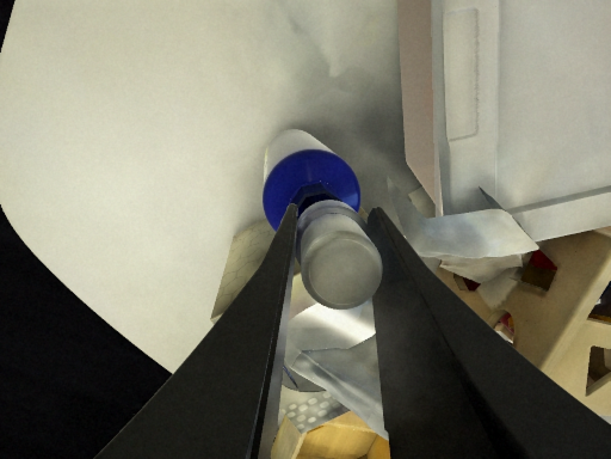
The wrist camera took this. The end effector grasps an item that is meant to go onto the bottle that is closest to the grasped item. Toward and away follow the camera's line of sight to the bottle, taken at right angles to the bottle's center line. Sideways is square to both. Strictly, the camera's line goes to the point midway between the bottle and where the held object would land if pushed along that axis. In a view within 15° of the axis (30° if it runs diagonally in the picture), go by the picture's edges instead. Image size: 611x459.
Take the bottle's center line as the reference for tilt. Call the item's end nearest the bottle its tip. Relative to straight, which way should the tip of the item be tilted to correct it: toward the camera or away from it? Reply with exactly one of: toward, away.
toward
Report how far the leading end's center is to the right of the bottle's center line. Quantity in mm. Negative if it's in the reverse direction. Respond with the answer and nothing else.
+1
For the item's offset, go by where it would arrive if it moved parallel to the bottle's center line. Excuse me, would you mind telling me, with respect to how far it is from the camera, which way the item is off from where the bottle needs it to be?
Too far from the camera
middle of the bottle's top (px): [319, 216]
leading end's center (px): [329, 234]
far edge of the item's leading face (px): [343, 265]
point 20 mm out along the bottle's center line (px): [326, 233]
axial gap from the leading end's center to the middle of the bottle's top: 10 mm
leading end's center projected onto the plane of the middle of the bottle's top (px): [325, 225]
